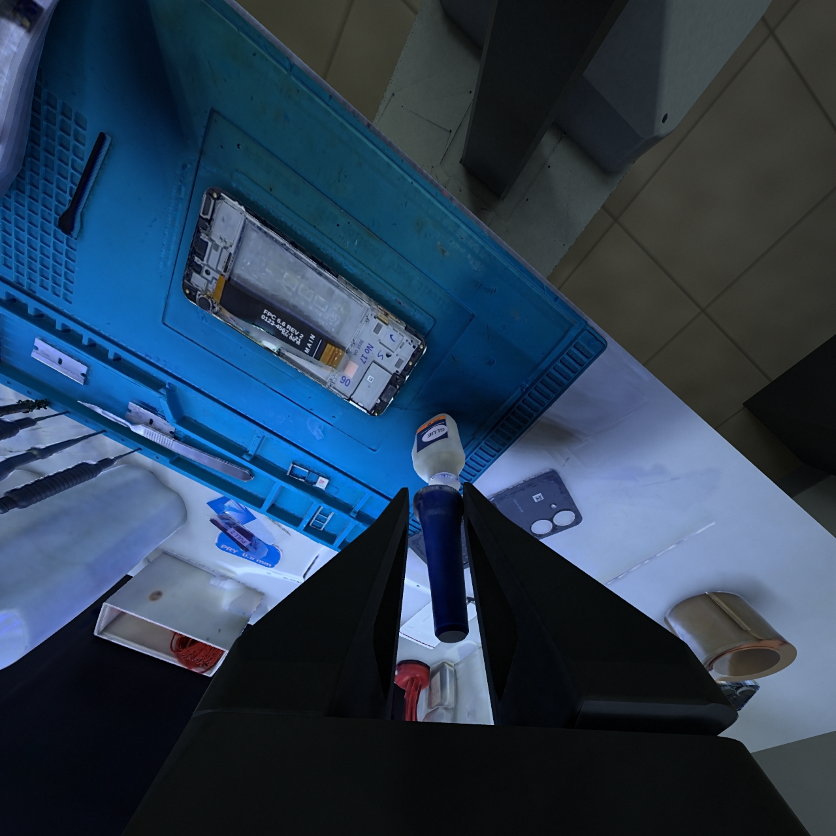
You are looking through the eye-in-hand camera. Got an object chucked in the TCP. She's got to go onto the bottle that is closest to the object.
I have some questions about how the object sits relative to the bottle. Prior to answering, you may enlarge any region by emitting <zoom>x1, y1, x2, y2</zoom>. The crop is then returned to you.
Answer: <zoom>230, 420, 550, 740</zoom>
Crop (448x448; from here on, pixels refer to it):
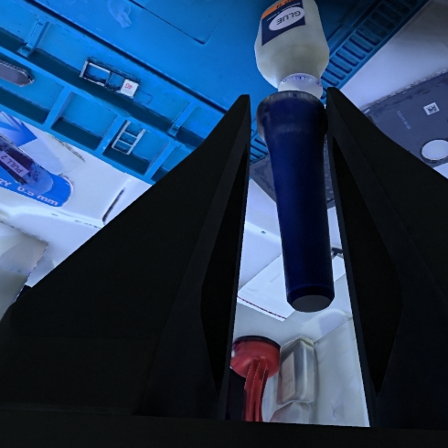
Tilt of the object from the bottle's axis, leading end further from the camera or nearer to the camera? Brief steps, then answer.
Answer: If it were straight, the object would be seen about 42° from end-on
It's seen about 48° from end-on
Its rear end leans 48 - 42 = 6° further from the camera, so its leading end points nearer to the camera
=> nearer
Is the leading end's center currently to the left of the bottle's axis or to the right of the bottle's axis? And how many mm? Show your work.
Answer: Leading end at (290, 113), bottle at (300, 90)
Gap along the axis ≈ 23.9 mm
Pushed straight on, it lands at (288, 70)
Its miss has a component of 10.0 px to the left
Scale that way ≈ 2.54 px/mm
Offset = 10.0 / 2.54 = 3.9 mm
=> 3.9 mm left
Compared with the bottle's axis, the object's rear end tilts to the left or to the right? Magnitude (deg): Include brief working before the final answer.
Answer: Leading end at (290, 113)
30 mm back along its center line: (301, 208)
If it were straight, that would be at (293, 199)
The difference has a component of 7.3 px to the right
At about 4.08 px/mm, that's 7.3 / 4.08 = 1.8 mm
Its rear end leans asin(1.8 / 30) = 3° that way, so its leading end points to the left
=> 3° right
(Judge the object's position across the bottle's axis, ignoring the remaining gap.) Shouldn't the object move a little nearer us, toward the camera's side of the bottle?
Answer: No
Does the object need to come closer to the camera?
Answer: No.
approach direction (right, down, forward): [0.05, -0.38, 0.92]
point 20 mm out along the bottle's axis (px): (303, 127)
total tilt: 7°
